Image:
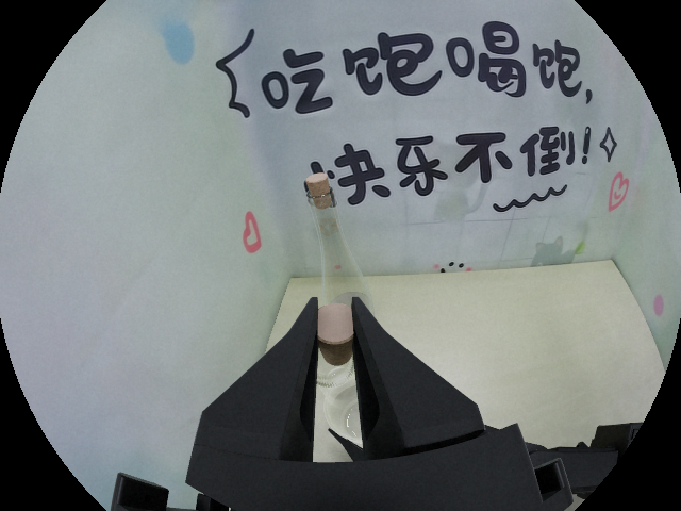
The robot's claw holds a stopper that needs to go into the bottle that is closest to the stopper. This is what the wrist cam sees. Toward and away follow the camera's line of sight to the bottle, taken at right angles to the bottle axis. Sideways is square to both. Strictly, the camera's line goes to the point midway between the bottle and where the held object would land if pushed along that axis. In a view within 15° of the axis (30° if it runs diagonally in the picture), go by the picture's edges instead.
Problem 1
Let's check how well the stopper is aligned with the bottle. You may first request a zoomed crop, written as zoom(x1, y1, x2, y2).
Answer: zoom(270, 290, 390, 410)
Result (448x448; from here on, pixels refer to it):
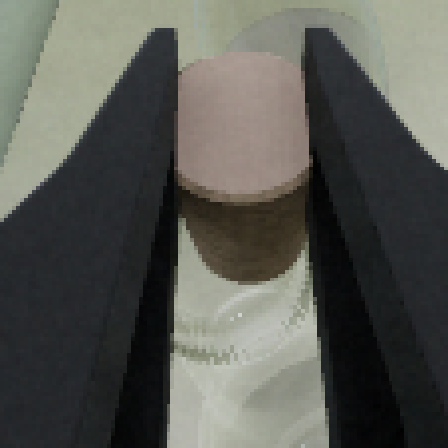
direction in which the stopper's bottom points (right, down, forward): [0.02, 0.76, 0.65]
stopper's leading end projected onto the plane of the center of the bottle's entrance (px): [253, 244]

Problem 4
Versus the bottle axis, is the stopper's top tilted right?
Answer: yes

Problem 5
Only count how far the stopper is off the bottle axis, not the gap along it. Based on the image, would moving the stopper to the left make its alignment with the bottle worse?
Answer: No
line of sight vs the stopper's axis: 26 degrees
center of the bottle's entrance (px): [207, 248]

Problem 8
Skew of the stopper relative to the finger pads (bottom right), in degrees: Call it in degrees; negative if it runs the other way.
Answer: 3
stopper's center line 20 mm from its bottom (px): [245, 173]
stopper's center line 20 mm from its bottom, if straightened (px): [221, 176]
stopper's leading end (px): [250, 237]
